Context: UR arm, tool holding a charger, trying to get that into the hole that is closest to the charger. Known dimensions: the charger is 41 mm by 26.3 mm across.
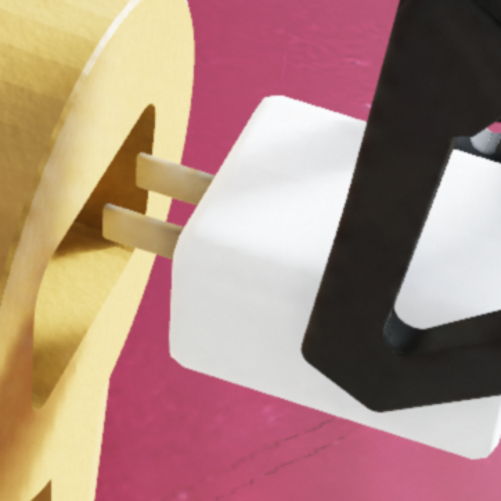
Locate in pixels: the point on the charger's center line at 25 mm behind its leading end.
(279, 244)
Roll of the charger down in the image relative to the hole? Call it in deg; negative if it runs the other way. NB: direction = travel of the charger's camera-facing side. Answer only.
-0.7
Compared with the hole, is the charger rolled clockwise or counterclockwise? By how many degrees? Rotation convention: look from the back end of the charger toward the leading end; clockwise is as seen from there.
0.7° clockwise
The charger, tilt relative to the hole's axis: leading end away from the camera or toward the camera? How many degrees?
3.0° away
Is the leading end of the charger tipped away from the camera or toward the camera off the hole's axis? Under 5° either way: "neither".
neither
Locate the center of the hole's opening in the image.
(95, 255)
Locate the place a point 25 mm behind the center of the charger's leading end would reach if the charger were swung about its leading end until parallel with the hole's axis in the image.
(279, 249)
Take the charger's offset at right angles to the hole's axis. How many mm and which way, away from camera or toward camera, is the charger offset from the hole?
3 mm toward the camera.
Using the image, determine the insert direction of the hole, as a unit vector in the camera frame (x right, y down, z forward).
[-0.94, -0.33, 0.00]
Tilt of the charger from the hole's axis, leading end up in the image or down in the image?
Down
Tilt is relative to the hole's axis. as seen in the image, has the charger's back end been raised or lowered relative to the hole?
it's been raised.
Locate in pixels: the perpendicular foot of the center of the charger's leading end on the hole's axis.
(104, 259)
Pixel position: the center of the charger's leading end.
(120, 194)
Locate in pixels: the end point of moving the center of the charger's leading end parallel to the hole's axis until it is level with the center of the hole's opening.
(110, 190)
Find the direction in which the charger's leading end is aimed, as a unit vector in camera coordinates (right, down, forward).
[-0.95, -0.31, 0.06]
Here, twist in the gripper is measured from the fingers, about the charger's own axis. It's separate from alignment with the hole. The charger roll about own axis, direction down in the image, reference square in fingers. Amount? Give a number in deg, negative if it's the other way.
1.6
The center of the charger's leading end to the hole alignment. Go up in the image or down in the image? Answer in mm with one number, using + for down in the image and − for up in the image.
10
